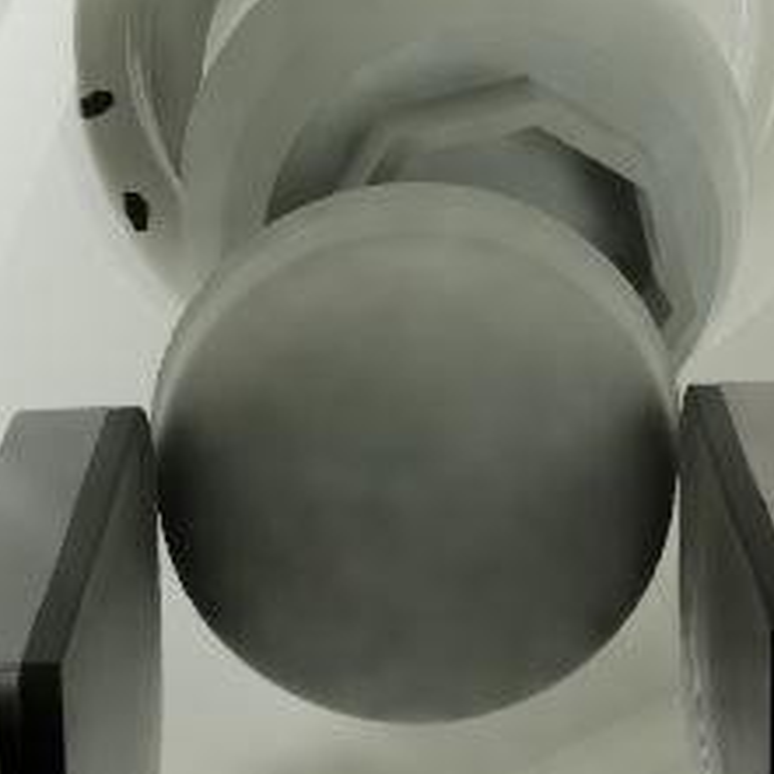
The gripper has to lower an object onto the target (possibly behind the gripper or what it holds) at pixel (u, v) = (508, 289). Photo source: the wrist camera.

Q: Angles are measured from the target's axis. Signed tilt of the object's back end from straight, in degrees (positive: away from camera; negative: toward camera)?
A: -2°
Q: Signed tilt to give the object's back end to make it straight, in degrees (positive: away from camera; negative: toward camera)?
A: +2°
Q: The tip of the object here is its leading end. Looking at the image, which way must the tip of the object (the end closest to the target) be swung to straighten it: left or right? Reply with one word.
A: left
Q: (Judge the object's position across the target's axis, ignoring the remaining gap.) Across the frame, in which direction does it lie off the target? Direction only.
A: left
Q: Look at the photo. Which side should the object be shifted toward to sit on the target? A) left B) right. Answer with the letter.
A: B
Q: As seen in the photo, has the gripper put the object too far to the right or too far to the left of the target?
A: It has put it too far to the left.
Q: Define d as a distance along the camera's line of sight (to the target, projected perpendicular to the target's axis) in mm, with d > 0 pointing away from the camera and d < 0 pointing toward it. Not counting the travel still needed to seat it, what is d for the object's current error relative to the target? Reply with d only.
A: 1
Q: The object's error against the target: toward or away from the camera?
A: Away
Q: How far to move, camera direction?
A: 1 mm toward the camera.
